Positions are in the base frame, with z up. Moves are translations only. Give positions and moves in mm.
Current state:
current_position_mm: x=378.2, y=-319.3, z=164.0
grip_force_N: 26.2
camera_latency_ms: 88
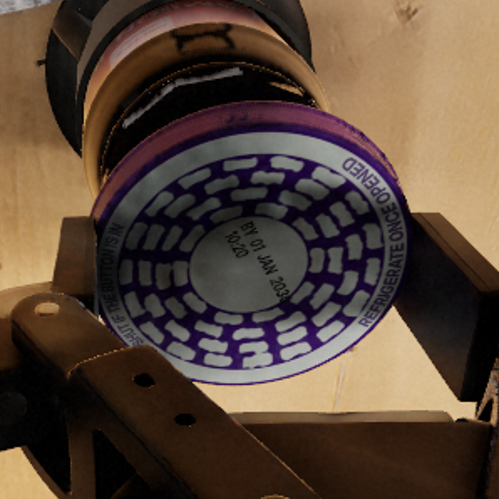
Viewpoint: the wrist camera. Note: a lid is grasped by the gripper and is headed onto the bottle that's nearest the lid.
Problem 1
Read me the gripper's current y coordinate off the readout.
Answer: -319.3
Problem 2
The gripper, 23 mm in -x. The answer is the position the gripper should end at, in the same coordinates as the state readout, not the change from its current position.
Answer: x=355.2, y=-319.3, z=164.0
